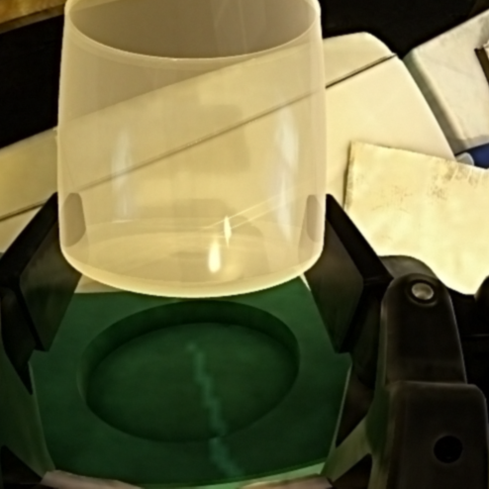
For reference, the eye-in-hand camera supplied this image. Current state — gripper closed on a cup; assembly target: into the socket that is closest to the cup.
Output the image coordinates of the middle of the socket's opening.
[186, 356]
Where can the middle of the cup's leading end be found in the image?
[191, 254]
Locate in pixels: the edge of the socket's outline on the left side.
[78, 363]
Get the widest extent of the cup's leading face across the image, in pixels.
251
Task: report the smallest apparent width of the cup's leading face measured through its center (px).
73
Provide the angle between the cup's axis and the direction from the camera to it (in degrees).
74
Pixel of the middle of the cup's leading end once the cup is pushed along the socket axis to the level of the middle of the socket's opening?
[208, 368]
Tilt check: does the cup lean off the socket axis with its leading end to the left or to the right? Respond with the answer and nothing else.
Left
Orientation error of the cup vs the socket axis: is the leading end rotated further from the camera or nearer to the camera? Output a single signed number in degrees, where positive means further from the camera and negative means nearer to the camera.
-8
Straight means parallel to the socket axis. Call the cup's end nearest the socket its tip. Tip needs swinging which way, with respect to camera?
Away from the camera.
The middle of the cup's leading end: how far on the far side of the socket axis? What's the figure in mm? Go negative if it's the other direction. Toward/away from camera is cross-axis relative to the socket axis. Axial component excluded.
-7.3
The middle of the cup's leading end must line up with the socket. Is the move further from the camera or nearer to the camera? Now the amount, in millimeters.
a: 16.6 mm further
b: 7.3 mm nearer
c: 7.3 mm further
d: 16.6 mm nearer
c
